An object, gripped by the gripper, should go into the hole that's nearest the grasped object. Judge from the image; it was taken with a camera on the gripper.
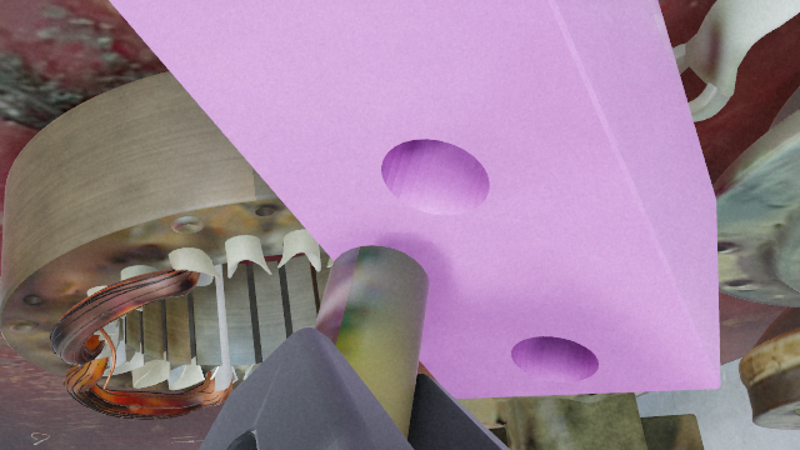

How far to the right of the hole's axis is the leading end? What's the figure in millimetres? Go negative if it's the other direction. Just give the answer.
-3.3
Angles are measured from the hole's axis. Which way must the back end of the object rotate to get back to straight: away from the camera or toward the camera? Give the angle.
Away from the camera, 8°
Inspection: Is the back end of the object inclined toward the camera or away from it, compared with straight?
The back end is inclined 8° toward the camera.
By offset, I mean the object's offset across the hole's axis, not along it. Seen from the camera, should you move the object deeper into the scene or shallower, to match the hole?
Shallower
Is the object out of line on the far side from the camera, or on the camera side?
On the far side from the camera, 8.5 mm.
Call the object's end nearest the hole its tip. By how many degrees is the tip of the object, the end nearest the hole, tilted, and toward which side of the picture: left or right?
4° to the left
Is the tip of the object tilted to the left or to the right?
The tip is tilted to the left.
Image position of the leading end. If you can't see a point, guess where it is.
(380, 280)
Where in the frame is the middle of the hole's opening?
(434, 179)
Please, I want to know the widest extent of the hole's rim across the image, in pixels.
110 px
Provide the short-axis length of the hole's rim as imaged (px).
73 px
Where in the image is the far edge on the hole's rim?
(424, 212)
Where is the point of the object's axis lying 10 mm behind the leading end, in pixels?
(367, 340)
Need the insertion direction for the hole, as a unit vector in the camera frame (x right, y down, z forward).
[0.23, -0.76, 0.61]
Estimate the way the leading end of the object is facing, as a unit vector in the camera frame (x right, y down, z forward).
[0.14, -0.69, 0.71]
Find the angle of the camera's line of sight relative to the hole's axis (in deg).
49°
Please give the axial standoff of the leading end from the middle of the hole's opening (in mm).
12.0 mm
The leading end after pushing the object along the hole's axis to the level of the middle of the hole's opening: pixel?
(400, 211)
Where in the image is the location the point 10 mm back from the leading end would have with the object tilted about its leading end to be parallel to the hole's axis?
(360, 345)
